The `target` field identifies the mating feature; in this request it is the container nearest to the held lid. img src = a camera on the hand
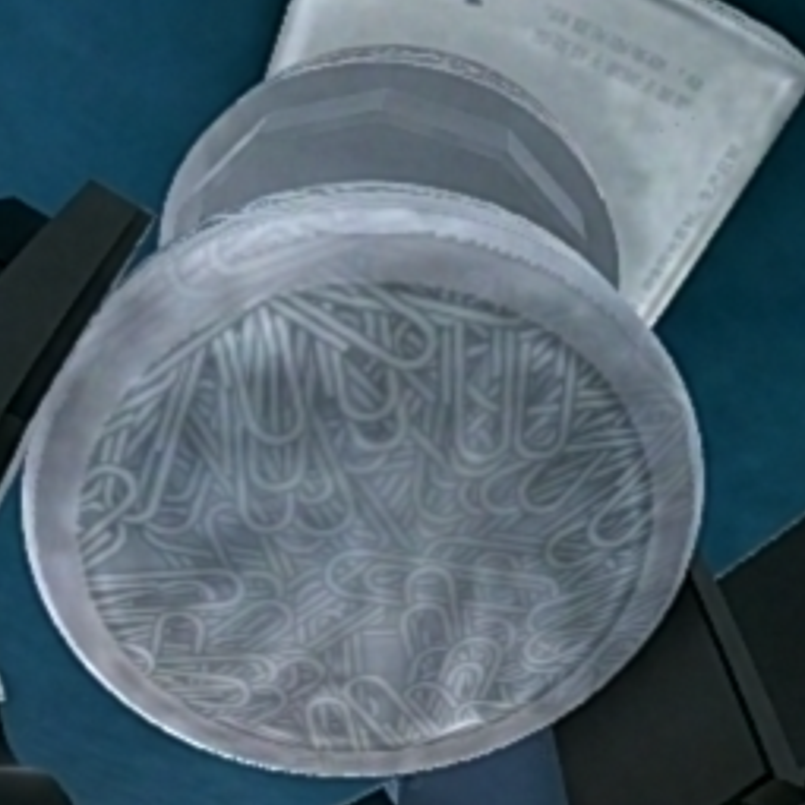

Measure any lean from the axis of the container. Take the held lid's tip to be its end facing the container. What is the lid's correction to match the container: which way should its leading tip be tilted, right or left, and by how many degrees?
Right, 9 degrees

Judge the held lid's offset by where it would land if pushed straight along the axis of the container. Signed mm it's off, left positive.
-3 mm

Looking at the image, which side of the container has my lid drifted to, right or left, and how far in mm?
Right, 3 mm

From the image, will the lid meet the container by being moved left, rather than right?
Yes

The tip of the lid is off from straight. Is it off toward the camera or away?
away

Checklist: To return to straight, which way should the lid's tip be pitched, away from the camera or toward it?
The tip should be pitched 13° toward the camera.

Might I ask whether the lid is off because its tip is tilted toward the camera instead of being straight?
No
